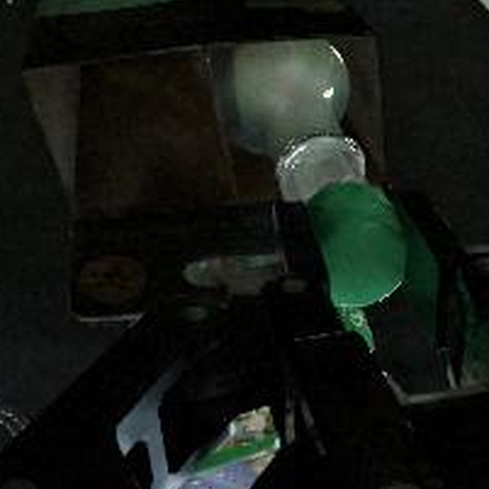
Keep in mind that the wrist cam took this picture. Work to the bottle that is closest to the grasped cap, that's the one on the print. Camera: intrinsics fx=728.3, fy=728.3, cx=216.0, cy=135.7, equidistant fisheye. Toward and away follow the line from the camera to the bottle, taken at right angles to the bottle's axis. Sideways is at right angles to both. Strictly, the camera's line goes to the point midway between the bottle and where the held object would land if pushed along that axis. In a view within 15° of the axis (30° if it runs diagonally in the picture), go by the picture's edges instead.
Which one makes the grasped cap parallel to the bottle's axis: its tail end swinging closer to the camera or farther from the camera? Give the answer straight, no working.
Farther
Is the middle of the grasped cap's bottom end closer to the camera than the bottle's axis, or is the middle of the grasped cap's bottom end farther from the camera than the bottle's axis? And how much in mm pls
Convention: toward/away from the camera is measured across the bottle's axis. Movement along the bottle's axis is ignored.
4.1 mm closer
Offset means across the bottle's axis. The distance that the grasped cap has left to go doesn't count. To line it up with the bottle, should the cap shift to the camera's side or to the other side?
the other side
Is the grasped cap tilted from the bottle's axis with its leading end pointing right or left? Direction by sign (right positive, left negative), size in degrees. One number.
4
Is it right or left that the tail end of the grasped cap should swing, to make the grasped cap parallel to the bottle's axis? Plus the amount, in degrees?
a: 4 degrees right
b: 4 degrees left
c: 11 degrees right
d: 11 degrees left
a
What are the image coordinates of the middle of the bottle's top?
(336, 207)
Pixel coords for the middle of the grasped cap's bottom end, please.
(345, 225)
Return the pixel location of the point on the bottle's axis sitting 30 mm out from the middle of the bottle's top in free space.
(370, 280)
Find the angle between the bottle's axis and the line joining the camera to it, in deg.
40
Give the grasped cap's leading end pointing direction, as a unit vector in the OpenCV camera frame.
[-0.03, -0.43, 0.90]
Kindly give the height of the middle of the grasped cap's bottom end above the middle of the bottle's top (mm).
12.6
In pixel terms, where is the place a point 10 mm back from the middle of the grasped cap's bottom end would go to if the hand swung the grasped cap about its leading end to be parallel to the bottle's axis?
(357, 249)
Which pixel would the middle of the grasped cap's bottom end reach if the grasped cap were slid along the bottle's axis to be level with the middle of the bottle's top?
(332, 196)
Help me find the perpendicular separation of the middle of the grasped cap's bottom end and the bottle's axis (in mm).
4.1
